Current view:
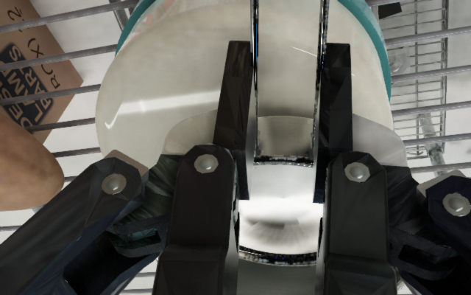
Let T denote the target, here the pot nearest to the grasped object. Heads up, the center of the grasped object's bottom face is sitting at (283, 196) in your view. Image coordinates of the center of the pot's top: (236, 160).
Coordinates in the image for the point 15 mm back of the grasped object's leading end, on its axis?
(282, 226)
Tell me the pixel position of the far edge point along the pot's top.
(229, 247)
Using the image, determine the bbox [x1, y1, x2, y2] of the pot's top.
[100, 33, 379, 247]
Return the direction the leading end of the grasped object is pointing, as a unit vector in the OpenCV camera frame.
[0.10, -0.69, 0.71]
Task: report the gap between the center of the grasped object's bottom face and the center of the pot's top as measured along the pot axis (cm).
0.36
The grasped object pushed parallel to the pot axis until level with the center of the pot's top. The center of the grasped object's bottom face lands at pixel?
(284, 189)
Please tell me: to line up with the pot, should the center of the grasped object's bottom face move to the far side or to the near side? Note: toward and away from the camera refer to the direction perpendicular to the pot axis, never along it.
near side
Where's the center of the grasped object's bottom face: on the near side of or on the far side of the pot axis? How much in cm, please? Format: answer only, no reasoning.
1.27 cm to the far side
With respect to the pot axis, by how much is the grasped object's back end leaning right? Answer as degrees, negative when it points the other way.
1
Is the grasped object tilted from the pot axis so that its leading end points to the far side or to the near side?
near side
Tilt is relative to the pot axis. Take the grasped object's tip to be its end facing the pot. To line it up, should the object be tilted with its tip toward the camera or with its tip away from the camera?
Tilt it 4° with its tip away from the camera.
